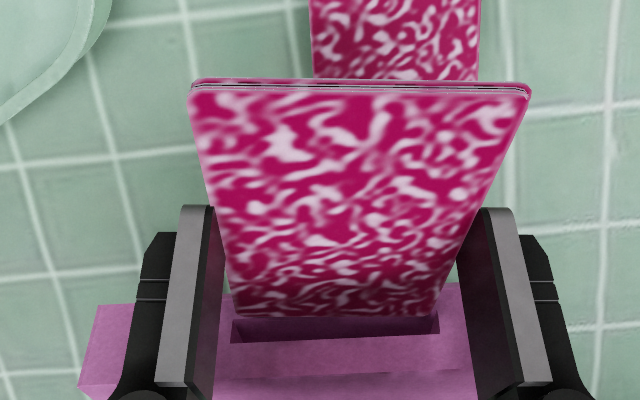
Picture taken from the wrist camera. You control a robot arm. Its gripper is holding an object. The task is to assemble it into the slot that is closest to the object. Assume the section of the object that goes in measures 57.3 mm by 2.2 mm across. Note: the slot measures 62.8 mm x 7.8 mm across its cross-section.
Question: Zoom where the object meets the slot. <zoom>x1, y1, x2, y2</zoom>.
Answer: <zoom>190, 20, 570, 400</zoom>
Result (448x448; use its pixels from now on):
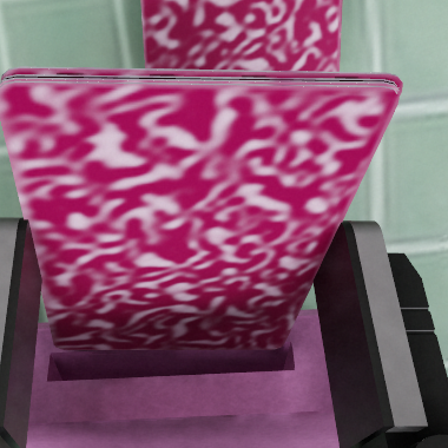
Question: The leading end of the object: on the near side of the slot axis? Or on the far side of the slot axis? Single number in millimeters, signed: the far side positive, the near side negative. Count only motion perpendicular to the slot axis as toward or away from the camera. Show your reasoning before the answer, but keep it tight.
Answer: Leading end at (169, 346), slot at (170, 361)
Gap along the axis ≈ 4.1 mm
Pushed straight in, it lands at (169, 353)
Its miss has a component of 8.0 px to the far side
Scale that way ≈ 3.65 px/mm
Offset = 8.0 / 3.65 = 2.2 mm
=> 2.2
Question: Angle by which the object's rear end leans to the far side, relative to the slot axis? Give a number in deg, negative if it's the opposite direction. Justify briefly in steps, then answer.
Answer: If it were straight, the object would be seen about 25° from end-on
It's seen about 24° from end-on
Its rear end leans 25 - 24 = 1° to the near side, so its leading end points to the far side
=> -1
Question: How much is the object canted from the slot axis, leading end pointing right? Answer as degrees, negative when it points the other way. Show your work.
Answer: Leading end at (169, 346)
50 mm back along its center line: (183, 234)
If it were straight, that would be at (159, 230)
The difference has a component of 23.6 px right
At about 5.34 px/mm, that's 23.6 / 5.34 = 4.4 mm
Its rear end leans asin(4.4 / 50) = 5° that way, so its leading end points left
=> -5
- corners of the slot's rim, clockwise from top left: (49, 352), (291, 341), (296, 370), (46, 381)
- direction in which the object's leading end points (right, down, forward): [-0.03, 0.60, 0.80]
